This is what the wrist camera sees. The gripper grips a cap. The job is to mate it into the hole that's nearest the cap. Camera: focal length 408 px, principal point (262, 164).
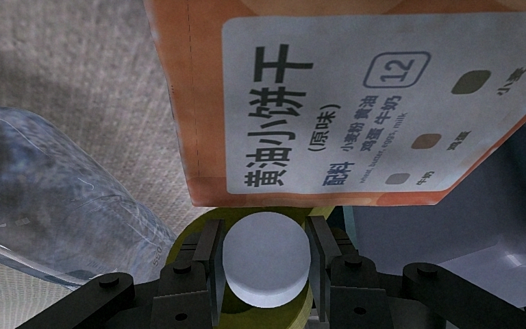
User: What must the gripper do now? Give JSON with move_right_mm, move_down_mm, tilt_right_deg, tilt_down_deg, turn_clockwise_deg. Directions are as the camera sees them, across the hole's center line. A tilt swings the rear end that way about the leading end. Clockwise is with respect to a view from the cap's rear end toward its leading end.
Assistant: {"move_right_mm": -15.7, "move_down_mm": -1.9, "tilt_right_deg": -8, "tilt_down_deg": 8, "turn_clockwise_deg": 0}
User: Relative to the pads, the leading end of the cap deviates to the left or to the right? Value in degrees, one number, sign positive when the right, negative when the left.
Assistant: 0
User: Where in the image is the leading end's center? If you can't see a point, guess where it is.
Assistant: (266, 266)
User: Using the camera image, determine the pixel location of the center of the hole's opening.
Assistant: (234, 272)
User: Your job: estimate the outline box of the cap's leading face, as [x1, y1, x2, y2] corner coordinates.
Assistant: [225, 229, 308, 309]
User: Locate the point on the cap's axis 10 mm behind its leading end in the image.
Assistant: (266, 255)
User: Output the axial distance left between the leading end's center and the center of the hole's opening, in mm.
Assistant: 13.6
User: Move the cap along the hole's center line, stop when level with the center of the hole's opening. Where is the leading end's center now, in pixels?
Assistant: (271, 275)
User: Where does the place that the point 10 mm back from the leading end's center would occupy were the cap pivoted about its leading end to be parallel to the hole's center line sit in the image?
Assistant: (262, 259)
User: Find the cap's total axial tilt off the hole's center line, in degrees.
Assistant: 11
